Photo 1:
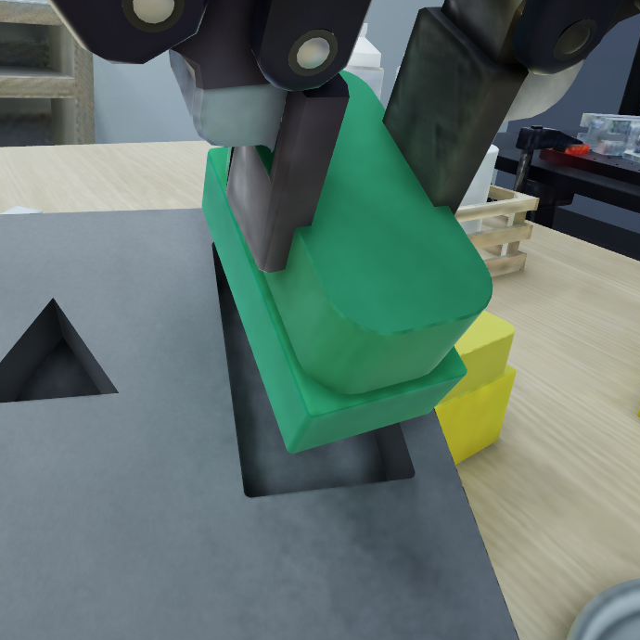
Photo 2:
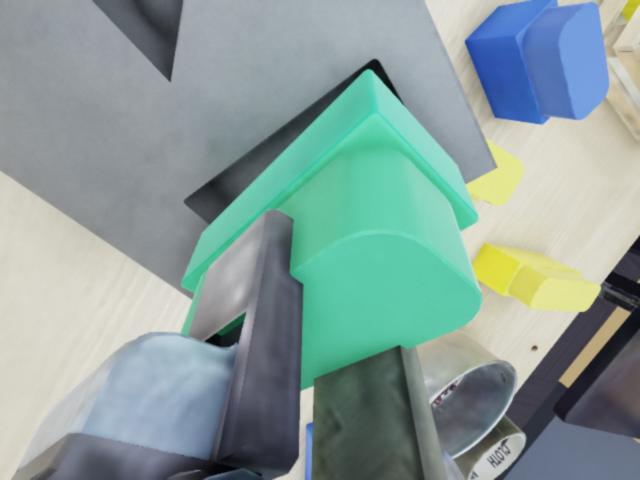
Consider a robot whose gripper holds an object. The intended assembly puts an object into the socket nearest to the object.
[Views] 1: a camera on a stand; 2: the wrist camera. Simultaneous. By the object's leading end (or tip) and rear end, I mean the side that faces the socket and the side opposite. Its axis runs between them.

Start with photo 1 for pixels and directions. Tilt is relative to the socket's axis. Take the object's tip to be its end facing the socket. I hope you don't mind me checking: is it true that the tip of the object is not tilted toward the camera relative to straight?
Yes
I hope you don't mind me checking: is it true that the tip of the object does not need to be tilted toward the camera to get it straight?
No
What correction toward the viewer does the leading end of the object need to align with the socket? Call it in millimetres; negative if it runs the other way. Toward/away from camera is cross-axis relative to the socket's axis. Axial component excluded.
3.3
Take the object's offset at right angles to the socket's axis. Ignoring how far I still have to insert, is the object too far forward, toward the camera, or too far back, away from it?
It's too far back.
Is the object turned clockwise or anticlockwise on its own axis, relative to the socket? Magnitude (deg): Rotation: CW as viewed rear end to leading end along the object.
10° anticlockwise
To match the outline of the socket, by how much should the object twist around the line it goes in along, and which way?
Clockwise, 10°.
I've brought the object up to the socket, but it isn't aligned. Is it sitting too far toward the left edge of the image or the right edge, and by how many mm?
The left edge, 1.6 mm
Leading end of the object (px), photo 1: (305, 298)
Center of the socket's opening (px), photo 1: (300, 343)
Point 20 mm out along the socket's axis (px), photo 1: (315, 291)
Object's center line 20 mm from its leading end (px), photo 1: (327, 243)
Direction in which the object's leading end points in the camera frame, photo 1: [-0.15, 0.60, 0.79]
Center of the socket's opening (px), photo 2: (306, 186)
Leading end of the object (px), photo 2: (315, 204)
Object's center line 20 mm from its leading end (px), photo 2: (310, 263)
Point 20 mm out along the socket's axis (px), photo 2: (303, 229)
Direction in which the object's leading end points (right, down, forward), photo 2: [0.05, -0.70, 0.71]
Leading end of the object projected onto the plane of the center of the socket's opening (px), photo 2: (316, 179)
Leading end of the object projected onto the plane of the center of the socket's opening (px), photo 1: (297, 330)
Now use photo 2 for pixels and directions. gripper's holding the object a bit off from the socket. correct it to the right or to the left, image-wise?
to the left
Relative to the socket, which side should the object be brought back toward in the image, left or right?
Left
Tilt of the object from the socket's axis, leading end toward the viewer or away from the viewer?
Toward
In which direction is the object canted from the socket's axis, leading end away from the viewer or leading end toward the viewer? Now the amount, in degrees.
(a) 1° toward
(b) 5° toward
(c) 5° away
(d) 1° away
b
